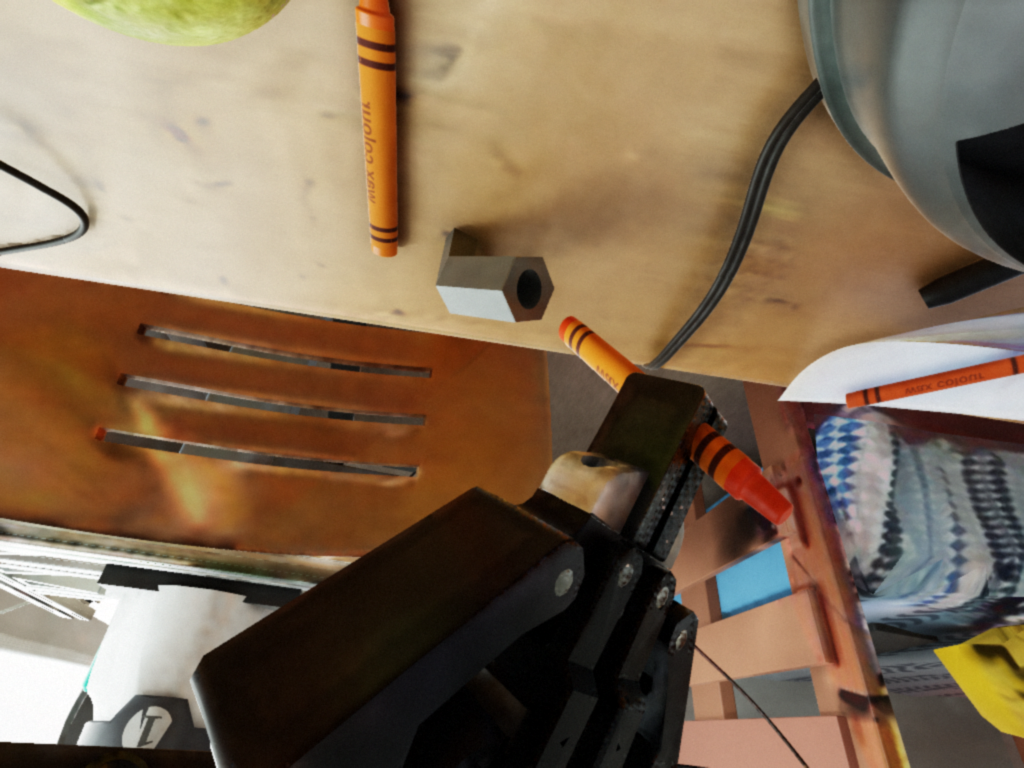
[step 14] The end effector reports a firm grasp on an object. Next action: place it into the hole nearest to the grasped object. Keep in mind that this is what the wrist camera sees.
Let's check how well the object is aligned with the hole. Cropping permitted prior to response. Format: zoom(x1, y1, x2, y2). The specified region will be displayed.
zoom(510, 240, 690, 420)
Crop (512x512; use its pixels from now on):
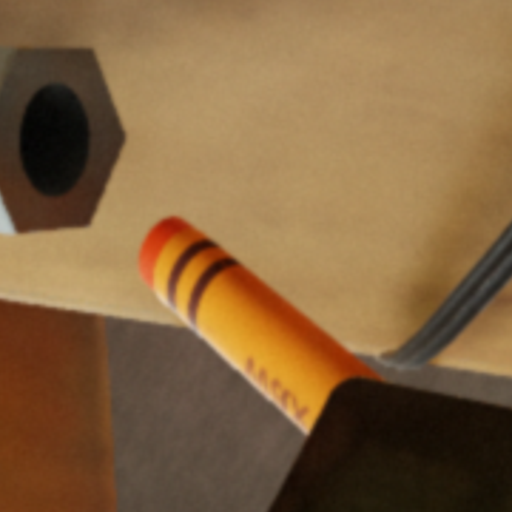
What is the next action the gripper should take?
Tilt the object's tail end 20 degrees toward the top of the picture and 14 degrees further from the camera, pivoting on its leading end. Move the object 10.5 mm toward the top of the picture and 15.2 mm nearer to the camera. Then guide it straight in.
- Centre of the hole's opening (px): (55, 140)
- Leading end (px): (162, 249)
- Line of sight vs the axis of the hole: 44 degrees
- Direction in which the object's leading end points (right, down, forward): [-0.41, -0.51, 0.76]
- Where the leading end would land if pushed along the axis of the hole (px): (140, 246)
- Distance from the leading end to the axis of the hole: 18.5 mm
